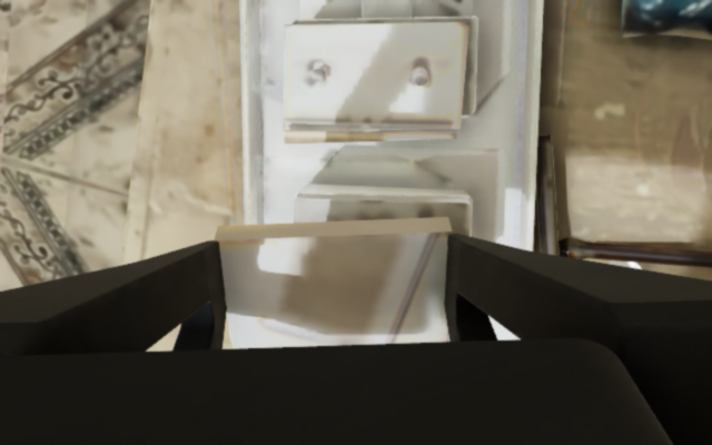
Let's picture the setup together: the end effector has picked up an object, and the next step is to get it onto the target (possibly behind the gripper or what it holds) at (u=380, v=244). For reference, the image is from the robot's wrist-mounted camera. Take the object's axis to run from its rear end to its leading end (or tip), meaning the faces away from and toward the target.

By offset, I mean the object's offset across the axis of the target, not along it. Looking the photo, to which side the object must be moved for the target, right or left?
Right
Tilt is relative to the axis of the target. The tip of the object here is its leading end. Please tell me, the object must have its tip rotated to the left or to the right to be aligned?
To the right.
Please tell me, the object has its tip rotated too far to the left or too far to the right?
Too far to the left.
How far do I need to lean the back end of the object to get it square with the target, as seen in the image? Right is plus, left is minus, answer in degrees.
-11°
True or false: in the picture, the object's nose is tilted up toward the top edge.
True
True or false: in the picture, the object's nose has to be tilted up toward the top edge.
False
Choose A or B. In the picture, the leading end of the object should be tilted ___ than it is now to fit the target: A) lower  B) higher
A
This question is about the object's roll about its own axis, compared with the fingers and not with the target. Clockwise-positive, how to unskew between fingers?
+2°
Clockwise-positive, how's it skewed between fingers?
-2°
